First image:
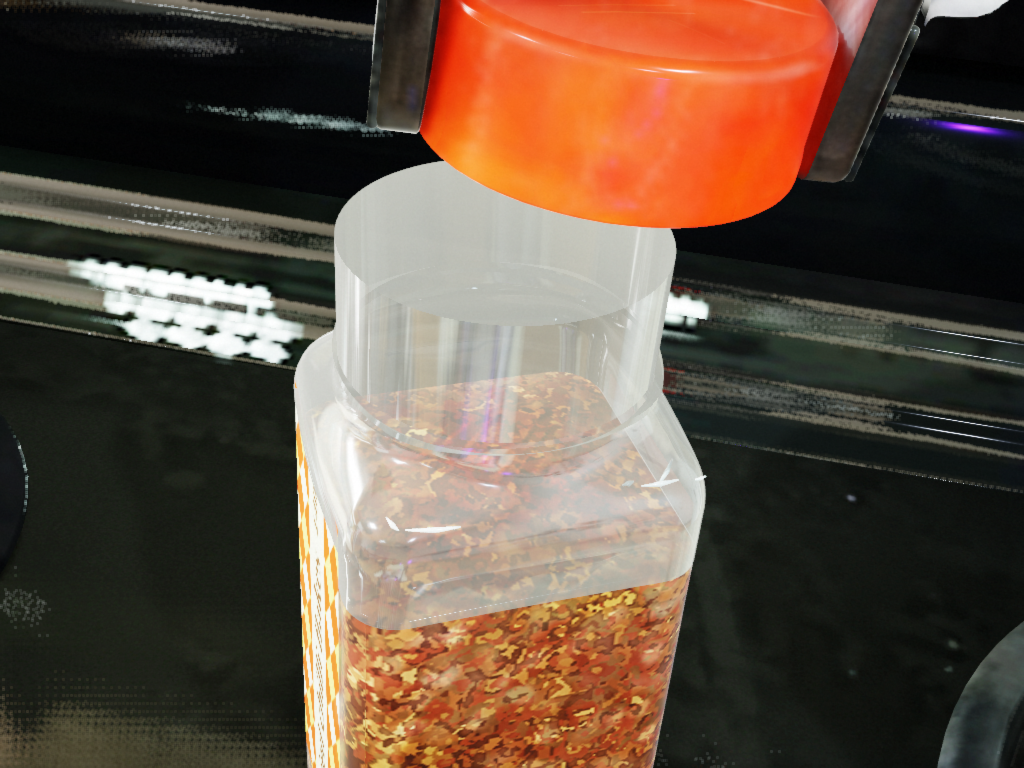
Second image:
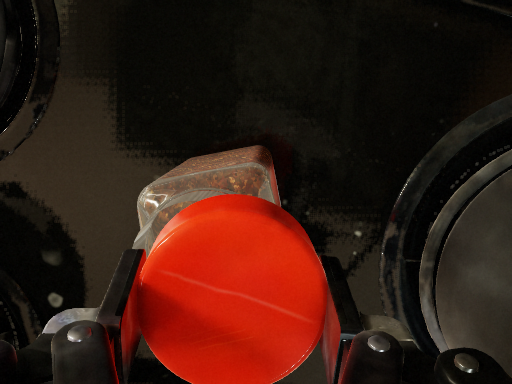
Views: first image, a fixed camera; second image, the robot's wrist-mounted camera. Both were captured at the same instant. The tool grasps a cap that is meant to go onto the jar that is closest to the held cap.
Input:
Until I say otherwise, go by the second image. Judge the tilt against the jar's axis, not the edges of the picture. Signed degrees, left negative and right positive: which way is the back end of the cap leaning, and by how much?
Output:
+4.6°

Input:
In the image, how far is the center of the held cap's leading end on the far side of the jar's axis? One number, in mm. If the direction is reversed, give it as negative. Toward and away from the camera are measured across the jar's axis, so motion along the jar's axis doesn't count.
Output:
-7

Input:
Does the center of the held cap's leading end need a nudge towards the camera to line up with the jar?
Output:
No
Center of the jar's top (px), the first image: (506, 231)
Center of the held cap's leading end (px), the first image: (605, 133)
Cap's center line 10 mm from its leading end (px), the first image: (618, 68)
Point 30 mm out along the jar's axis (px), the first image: (521, 33)
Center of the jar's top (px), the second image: (198, 269)
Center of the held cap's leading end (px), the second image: (233, 276)
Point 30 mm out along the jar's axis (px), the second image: (182, 303)
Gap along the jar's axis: 14 mm
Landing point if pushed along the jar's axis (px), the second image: (236, 262)
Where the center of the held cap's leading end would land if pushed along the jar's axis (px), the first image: (594, 223)

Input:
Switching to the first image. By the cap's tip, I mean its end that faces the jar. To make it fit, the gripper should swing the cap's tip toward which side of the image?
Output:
Right

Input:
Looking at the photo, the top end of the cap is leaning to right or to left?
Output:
right
